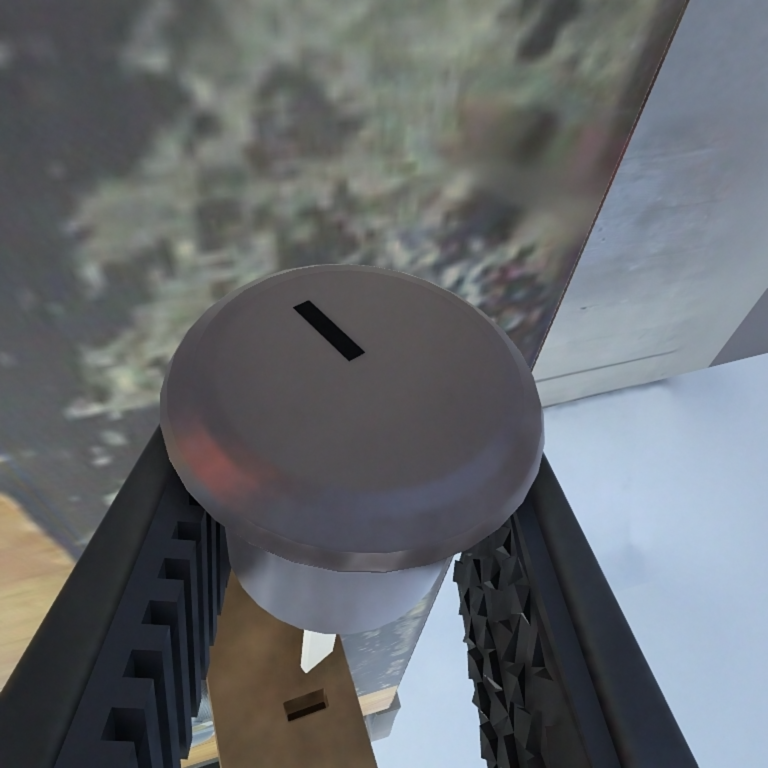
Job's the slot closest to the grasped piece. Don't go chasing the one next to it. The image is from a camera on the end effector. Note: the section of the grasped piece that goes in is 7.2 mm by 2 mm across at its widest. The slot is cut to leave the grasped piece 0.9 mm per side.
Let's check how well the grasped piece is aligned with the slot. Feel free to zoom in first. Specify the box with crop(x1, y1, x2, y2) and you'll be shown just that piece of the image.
crop(220, 608, 380, 768)
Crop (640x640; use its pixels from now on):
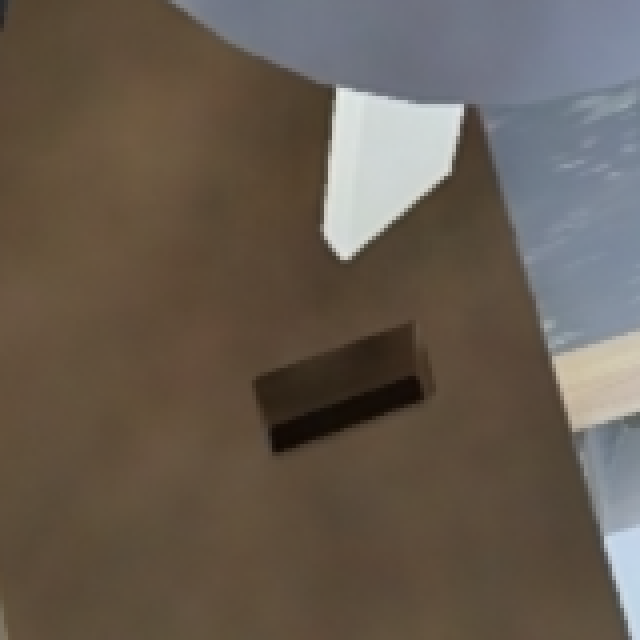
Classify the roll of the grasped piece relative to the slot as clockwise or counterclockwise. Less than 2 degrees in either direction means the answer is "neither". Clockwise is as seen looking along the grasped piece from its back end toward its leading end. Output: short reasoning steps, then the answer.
Across its leading end, its midline runs from (375, 186) to (398, 217)
Matched to the slot, that would run from (382, 182) to (392, 221)
So it's rolled about 22° counterclockwise
=> counterclockwise
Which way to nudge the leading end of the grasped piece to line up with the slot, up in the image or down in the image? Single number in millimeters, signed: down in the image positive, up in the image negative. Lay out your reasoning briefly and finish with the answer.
Leading end at (387, 201), slot at (344, 386)
Gap along the axis ≈ 3.6 mm
Pushed straight in, it lands at (387, 216)
Its miss has a component of 170.6 px up in the image
Scale that way ≈ 20.86 px/mm
Offset = 170.6 / 20.86 = 8.2 mm
=> 8.2
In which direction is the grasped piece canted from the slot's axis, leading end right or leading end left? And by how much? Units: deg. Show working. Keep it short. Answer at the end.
Leading end at (387, 201)
20 mm back along its center line: (408, 70)
If it were straight, that would be at (383, 102)
The difference has a component of 22.6 px right
At about 21.67 px/mm, that's 22.6 / 21.67 = 1.0 mm
Its back end leans asin(1.0 / 20) = 3° that way, so its leading end points left
=> left, 3 degrees
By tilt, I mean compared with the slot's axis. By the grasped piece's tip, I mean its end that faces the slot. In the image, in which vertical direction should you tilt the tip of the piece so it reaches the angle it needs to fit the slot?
Up
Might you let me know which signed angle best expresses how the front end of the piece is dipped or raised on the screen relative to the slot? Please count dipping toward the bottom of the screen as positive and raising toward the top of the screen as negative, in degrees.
+4°
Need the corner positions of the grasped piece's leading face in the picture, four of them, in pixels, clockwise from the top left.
(320, 232), (429, 141), (452, 171), (343, 264)
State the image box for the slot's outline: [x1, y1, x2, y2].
[250, 318, 438, 457]
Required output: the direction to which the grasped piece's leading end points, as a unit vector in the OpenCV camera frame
[-0.13, 0.65, 0.75]
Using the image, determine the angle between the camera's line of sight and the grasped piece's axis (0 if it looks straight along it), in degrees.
16 degrees
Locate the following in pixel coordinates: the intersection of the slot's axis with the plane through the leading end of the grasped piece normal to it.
(342, 375)
